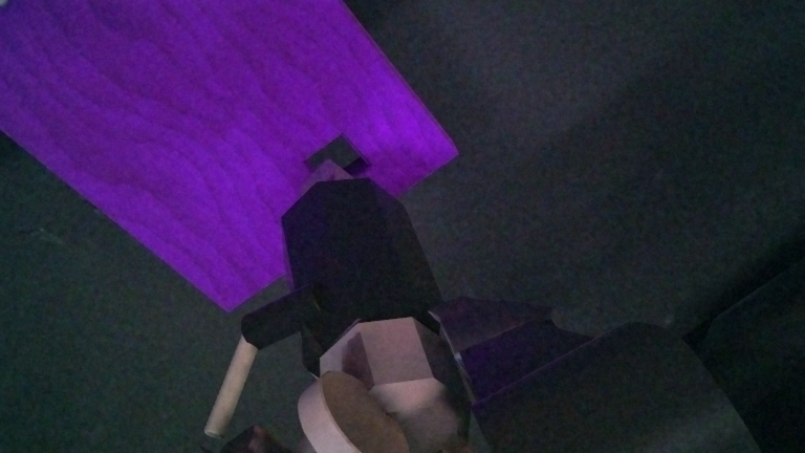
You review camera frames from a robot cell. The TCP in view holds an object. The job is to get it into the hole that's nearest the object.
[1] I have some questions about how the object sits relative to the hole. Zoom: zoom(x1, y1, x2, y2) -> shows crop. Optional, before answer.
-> zoom(200, 100, 380, 280)
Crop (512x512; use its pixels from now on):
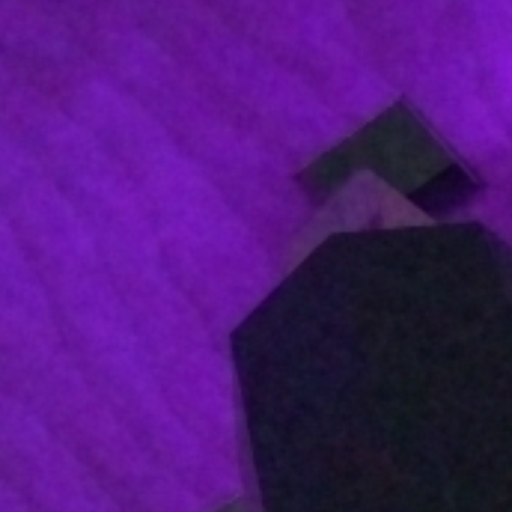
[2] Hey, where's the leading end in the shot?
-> [360, 219]
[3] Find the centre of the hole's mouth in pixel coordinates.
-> [387, 184]
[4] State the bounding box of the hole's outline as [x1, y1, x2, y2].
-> [289, 99, 482, 266]
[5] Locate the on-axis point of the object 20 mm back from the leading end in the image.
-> [398, 347]
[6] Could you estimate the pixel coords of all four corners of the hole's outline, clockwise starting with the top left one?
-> [289, 180], [402, 99], [482, 189], [372, 266]
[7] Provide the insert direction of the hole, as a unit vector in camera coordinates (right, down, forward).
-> [-0.22, -0.60, 0.77]
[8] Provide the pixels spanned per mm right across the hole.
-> 12.0
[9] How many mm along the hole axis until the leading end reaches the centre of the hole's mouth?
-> 4 mm
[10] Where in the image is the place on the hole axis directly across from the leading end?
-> [394, 207]
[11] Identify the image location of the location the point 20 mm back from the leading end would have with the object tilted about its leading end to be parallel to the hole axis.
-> [401, 363]
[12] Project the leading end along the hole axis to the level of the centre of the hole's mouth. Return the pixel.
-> [354, 195]
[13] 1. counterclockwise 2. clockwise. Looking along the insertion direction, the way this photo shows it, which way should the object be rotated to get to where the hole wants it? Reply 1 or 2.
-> 2
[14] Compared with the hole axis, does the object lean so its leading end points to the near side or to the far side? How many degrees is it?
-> 4.4° to the far side
